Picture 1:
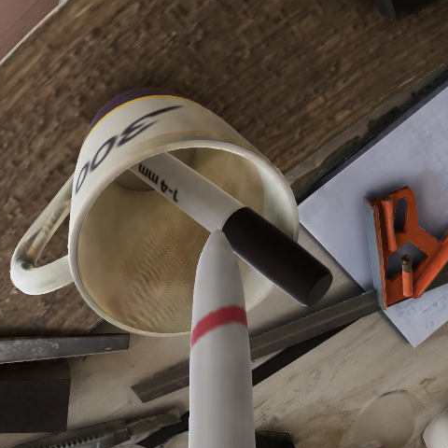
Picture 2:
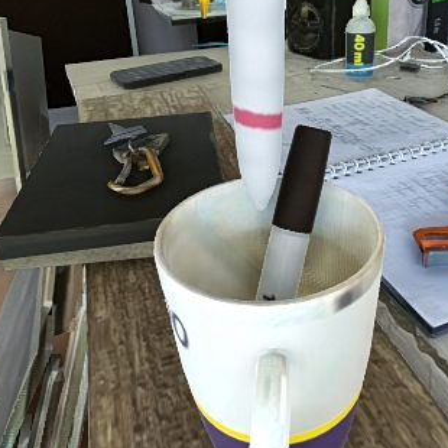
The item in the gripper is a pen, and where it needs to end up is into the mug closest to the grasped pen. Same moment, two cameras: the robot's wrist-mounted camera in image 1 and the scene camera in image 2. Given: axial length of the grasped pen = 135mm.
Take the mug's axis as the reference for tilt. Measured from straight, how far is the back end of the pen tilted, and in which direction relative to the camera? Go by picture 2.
16.6°, toward the camera
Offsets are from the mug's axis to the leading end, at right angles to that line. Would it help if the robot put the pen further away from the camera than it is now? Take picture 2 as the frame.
No
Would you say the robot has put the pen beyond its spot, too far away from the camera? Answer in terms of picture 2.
Yes
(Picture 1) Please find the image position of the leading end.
[217, 230]
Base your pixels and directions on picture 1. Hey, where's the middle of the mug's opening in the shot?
[187, 249]
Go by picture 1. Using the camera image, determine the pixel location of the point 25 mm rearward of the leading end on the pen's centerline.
[218, 280]
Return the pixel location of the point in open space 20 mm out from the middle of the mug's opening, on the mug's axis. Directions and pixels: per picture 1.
[201, 282]
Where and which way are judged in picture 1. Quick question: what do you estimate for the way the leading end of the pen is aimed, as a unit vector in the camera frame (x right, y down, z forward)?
[-0.02, -0.80, 0.60]
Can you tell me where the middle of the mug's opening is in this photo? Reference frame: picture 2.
[269, 229]
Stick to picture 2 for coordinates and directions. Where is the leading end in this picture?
[260, 210]
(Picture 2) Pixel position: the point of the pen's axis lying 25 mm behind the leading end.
[259, 163]
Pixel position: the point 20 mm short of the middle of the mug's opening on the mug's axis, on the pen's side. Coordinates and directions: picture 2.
[267, 182]
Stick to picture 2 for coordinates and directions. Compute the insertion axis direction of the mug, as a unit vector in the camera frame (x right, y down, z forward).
[0.03, 0.92, 0.39]
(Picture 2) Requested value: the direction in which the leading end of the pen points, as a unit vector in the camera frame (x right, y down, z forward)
[-0.01, 0.77, 0.64]
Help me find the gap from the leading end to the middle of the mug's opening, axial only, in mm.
1.4
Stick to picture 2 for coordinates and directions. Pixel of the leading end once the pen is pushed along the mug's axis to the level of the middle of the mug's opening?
[260, 213]
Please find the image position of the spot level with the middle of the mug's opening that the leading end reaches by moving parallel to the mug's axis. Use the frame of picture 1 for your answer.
[216, 228]
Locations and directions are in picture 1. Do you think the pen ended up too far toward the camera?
Yes
